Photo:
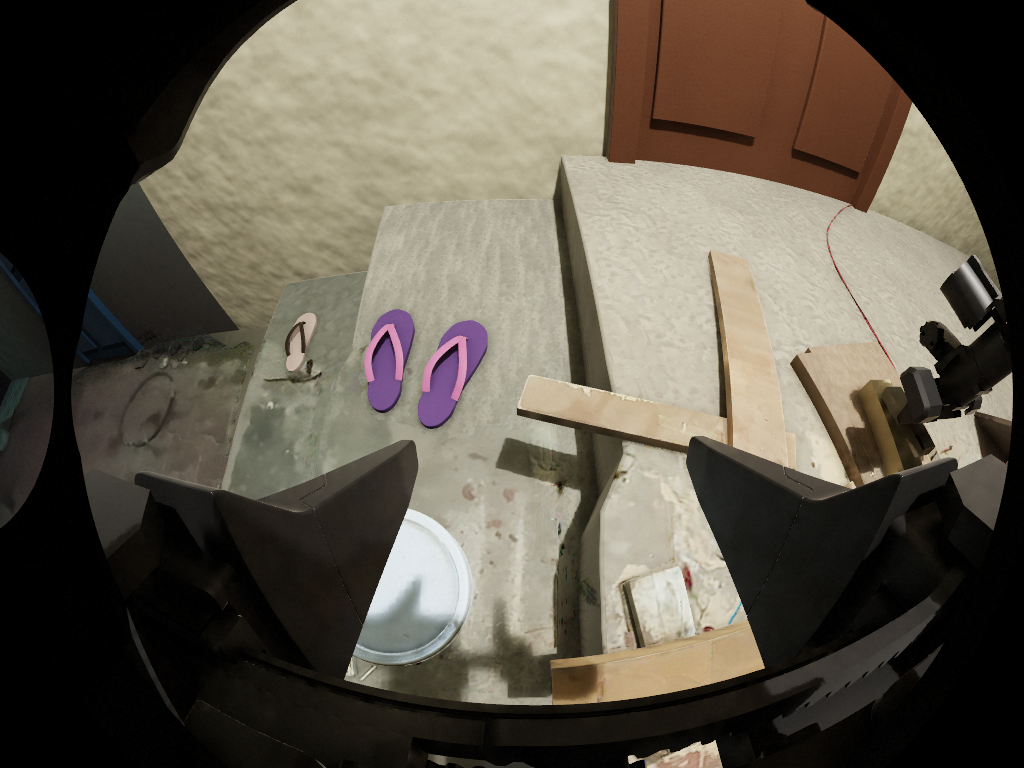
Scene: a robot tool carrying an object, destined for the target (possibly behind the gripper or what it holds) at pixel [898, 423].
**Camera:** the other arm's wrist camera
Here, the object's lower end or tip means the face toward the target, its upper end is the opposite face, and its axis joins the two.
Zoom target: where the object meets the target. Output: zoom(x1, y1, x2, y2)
zoom(750, 330, 950, 530)
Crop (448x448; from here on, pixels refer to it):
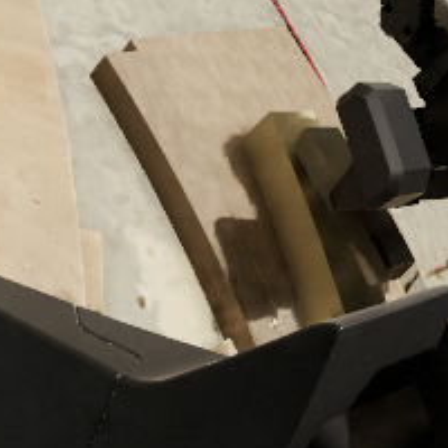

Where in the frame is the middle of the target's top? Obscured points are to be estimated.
[333, 210]

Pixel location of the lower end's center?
[346, 211]

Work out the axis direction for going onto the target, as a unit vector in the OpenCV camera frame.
[0.06, 0.54, 0.84]

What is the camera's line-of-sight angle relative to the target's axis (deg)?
59°

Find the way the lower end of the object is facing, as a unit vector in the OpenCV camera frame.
[0.07, 0.70, 0.71]

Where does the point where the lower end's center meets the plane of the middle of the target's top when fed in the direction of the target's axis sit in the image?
[333, 221]

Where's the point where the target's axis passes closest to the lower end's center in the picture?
[346, 199]

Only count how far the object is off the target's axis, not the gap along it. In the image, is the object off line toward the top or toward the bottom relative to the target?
Toward the bottom

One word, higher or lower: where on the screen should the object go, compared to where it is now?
higher

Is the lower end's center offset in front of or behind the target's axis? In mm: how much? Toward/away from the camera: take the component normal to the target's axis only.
Hard to tell from this view: probably between 16.0 mm in front and 3.0 mm in front. A closer look or another angle would help.

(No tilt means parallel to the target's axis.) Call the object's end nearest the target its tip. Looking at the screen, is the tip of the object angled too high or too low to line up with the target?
Too low

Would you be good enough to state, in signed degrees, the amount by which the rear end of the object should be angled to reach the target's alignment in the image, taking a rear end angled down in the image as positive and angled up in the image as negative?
+11°

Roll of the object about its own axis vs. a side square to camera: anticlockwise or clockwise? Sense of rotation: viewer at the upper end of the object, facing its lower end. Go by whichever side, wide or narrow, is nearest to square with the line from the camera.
clockwise

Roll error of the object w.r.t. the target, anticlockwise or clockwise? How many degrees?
clockwise, 1°
